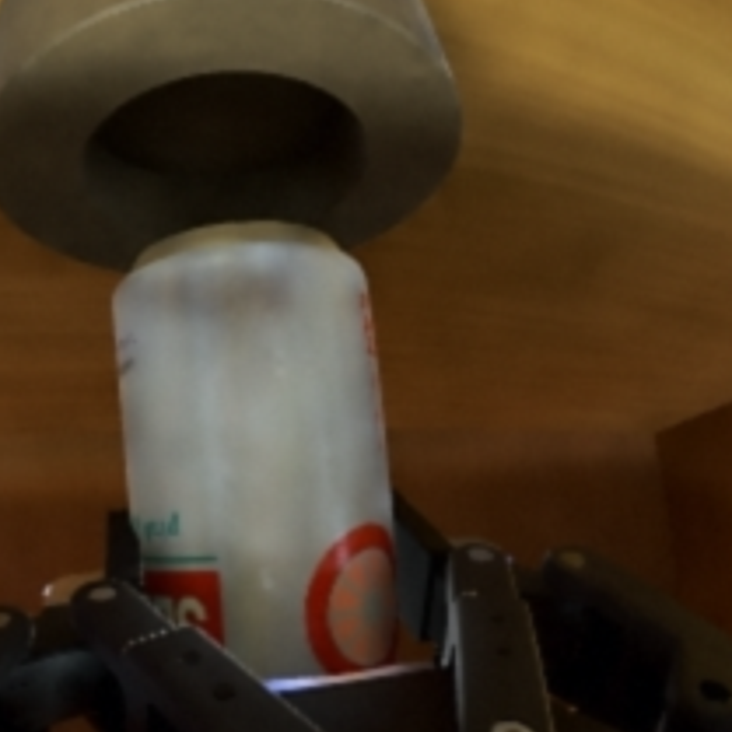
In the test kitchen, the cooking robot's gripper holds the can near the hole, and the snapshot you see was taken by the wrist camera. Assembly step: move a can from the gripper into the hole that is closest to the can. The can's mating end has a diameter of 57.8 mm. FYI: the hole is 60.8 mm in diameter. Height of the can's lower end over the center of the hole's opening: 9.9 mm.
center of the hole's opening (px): [226, 169]
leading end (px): [235, 257]
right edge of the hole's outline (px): [368, 158]
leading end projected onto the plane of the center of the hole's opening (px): [230, 221]
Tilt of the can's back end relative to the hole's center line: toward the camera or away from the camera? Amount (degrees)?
away, 10 degrees
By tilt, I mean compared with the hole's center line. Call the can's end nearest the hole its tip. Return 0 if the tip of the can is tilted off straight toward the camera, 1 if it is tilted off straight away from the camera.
0
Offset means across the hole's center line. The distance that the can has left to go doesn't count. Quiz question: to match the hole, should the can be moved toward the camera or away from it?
Toward it
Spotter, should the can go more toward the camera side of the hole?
Yes
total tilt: 10 degrees
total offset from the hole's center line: 21.2 mm
